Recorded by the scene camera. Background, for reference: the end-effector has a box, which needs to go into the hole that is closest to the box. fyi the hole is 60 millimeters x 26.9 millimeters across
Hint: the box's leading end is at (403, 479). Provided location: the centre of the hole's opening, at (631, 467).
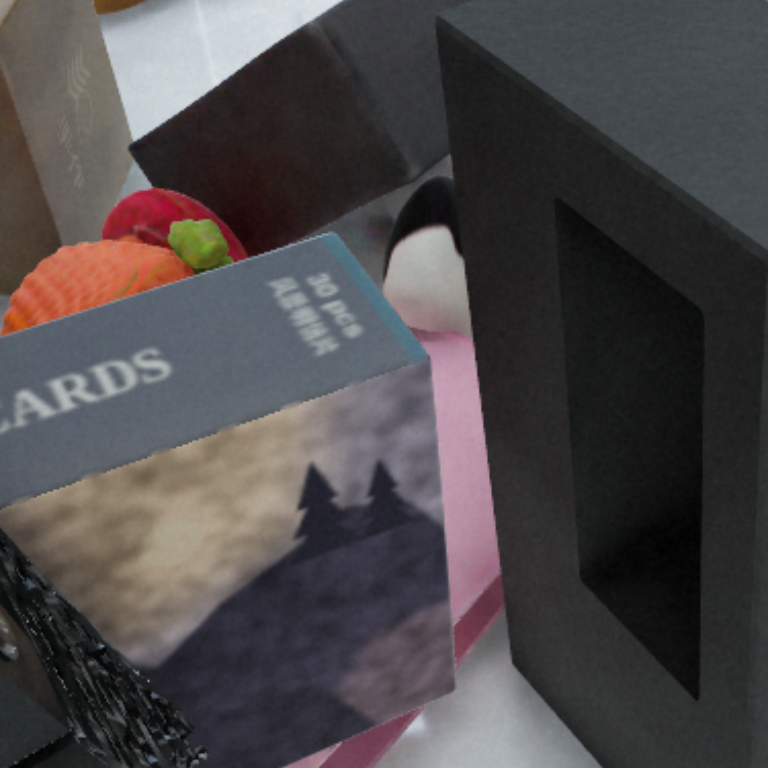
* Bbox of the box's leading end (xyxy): [337, 226, 460, 693]
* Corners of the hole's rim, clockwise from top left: (553, 193), (704, 311), (699, 704), (579, 580)
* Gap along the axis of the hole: 22.9 mm
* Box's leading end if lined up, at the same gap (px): (463, 550)
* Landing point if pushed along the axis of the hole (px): (568, 402)
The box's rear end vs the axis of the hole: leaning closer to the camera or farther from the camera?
Farther
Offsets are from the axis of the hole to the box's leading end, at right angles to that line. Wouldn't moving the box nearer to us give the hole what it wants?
Yes
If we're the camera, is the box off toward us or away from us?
away from us
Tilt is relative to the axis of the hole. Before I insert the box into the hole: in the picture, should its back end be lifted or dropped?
Dropped
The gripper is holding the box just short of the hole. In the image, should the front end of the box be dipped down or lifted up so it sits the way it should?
up
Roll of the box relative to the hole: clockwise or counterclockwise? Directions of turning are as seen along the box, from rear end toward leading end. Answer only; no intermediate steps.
Clockwise
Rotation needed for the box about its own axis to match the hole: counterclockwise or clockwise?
Counterclockwise
